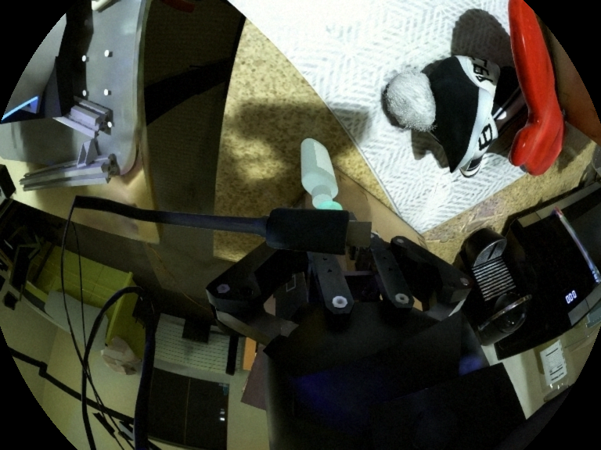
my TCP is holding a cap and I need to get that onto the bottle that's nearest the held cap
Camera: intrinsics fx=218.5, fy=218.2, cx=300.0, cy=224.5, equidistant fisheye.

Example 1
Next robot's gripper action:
Shift the cap 4 mm to the left. Then push it straight on.
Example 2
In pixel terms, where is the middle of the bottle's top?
(322, 201)
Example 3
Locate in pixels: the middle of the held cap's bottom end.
(328, 211)
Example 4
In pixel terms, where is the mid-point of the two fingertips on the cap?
(329, 223)
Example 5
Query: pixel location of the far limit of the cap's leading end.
(330, 220)
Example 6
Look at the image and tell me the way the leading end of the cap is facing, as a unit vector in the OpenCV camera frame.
[-0.02, -0.73, 0.68]
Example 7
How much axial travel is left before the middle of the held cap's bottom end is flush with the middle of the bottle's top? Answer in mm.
13 mm
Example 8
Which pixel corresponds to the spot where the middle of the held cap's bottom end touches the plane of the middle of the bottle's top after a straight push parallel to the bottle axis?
(327, 201)
